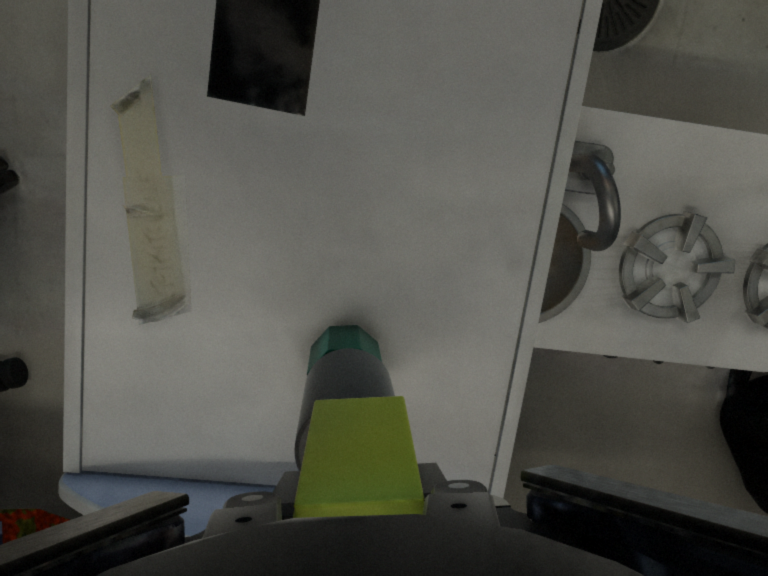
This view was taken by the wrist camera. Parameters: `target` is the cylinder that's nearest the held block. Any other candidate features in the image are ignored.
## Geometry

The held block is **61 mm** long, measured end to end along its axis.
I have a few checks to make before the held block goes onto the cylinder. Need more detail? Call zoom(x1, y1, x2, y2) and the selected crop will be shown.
zoom(140, 146, 570, 576)
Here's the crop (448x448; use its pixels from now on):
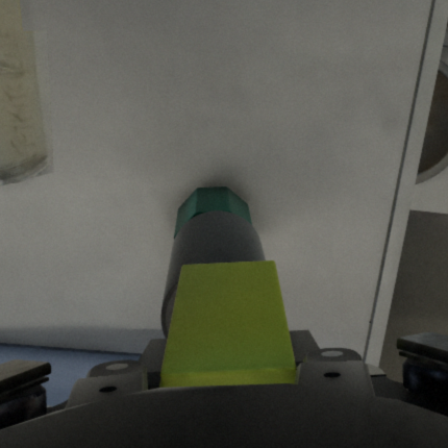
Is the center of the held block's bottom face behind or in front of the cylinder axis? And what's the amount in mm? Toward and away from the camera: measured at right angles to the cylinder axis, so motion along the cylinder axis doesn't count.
In front, 20.3 mm
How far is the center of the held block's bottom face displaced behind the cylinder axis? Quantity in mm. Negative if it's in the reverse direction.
-20.3
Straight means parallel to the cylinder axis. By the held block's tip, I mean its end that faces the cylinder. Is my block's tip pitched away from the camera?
Yes.
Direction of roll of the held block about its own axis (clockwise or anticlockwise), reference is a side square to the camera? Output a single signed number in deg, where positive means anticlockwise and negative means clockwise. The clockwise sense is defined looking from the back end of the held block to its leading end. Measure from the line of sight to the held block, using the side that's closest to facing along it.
2
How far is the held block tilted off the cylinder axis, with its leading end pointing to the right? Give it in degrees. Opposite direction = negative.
2
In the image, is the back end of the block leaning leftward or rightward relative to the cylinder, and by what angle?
Leftward, 2°
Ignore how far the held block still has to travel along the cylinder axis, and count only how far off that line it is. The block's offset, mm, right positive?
4.1 mm
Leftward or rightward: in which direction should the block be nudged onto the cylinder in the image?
Leftward
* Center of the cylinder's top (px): (219, 318)
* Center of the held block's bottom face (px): (230, 305)
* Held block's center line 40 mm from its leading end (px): (230, 378)
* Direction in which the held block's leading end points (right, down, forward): [-0.04, -0.20, 0.98]
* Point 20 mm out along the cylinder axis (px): (220, 348)
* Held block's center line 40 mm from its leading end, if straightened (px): (236, 382)
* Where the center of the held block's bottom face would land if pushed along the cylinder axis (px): (227, 267)
